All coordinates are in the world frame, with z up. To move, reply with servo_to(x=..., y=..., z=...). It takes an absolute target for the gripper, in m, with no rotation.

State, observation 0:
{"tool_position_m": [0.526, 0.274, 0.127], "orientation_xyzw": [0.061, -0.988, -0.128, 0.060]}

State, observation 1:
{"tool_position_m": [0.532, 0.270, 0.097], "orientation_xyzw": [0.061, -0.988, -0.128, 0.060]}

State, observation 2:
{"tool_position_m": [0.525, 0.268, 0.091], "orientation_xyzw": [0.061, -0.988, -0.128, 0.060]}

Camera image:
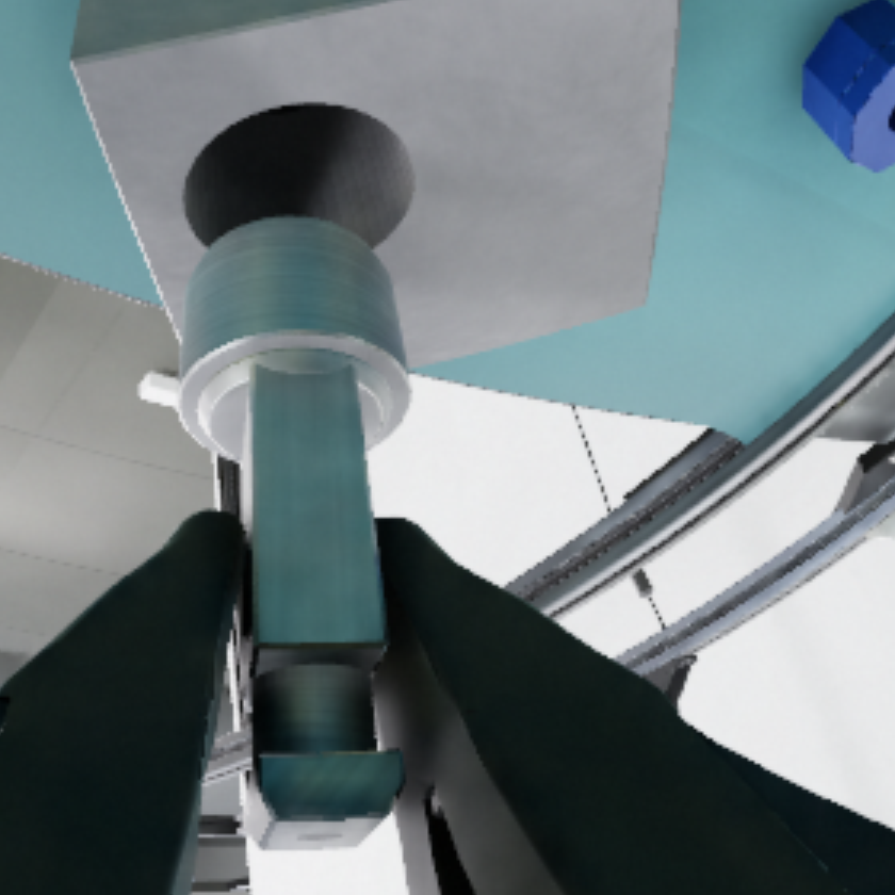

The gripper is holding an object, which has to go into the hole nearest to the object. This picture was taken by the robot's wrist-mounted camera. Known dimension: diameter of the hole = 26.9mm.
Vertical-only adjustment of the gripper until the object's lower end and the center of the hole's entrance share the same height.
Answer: servo_to(x=0.525, y=0.268, z=0.078)

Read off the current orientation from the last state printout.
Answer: [0.061, -0.988, -0.128, 0.060]

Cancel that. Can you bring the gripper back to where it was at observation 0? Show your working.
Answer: Now at [0.525, 0.268, 0.091]
Move by [0.001, 0.006, 0.036]
x: 0.525 + 0.001 = 0.526
y: 0.268 + 0.006 = 0.274
z: 0.091 + 0.036 = 0.127
Final answer: servo_to(x=0.526, y=0.274, z=0.127)
